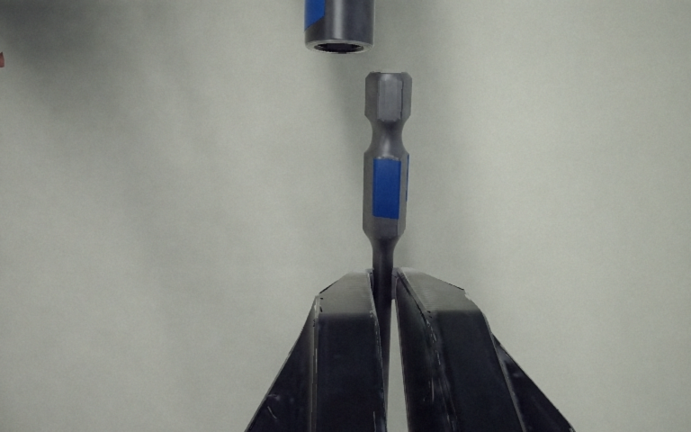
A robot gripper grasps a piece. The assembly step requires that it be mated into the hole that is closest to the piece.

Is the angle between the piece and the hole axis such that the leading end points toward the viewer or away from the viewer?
Toward

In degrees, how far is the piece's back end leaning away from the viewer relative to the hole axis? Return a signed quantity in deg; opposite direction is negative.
15.1
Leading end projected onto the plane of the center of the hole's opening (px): (389, 51)
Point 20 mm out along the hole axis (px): (335, 183)
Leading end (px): (389, 70)
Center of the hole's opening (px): (339, 48)
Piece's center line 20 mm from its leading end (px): (384, 197)

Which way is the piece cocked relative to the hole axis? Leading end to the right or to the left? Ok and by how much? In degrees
0.5° left
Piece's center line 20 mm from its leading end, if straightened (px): (384, 203)

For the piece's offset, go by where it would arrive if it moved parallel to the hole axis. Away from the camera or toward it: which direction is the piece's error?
Away from the camera.
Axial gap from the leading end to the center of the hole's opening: 2.9 mm
